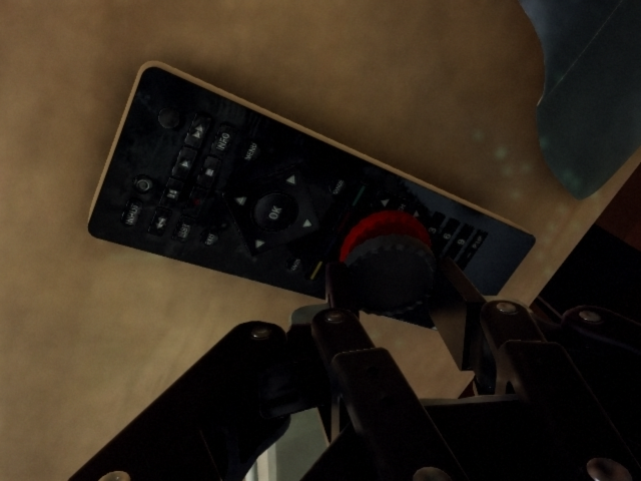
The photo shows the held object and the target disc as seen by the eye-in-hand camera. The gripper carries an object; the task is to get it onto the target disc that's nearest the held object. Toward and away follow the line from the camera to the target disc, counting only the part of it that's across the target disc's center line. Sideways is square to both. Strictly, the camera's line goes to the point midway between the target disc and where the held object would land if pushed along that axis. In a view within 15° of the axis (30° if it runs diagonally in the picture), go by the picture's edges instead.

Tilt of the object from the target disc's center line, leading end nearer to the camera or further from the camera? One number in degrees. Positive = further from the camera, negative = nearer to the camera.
0.0
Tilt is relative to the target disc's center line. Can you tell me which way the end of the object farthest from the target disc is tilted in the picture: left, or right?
Left
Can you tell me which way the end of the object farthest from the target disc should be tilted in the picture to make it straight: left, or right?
Right
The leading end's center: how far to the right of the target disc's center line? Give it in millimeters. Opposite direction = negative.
-2.9
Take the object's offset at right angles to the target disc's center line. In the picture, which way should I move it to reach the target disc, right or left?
right
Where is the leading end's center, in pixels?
(387, 270)
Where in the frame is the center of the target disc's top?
(389, 258)
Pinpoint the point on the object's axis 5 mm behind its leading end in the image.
(389, 280)
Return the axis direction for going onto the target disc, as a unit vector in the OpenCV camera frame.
[-0.28, -0.49, 0.82]
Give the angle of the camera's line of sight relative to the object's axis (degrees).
44.2
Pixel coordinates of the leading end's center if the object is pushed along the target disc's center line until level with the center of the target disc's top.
(381, 261)
